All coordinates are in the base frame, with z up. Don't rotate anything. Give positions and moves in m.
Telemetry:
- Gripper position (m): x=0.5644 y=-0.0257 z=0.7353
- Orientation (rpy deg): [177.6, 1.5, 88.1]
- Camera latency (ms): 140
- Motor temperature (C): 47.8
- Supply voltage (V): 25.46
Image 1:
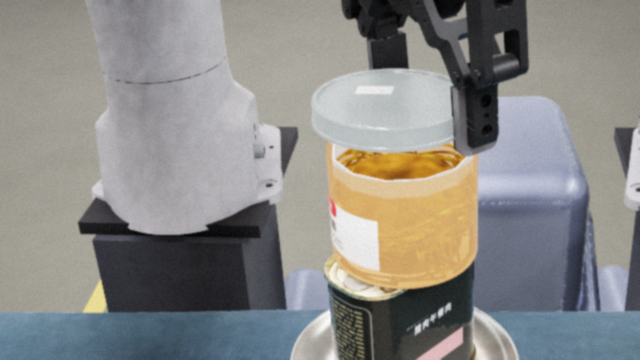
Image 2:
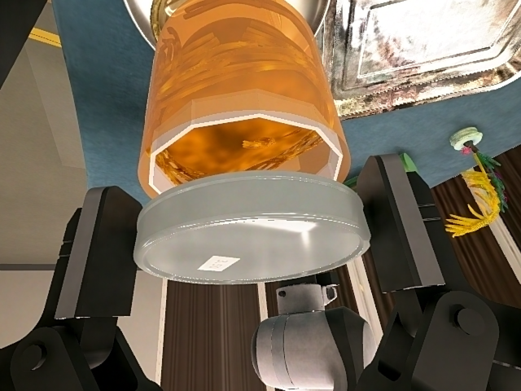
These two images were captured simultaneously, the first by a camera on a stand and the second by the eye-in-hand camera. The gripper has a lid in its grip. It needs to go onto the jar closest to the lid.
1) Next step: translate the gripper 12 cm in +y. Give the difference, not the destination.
x=0.0000 y=0.1200 z=0.0000

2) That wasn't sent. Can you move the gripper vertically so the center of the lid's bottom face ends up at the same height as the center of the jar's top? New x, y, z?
x=0.5644 y=-0.0257 z=0.7166
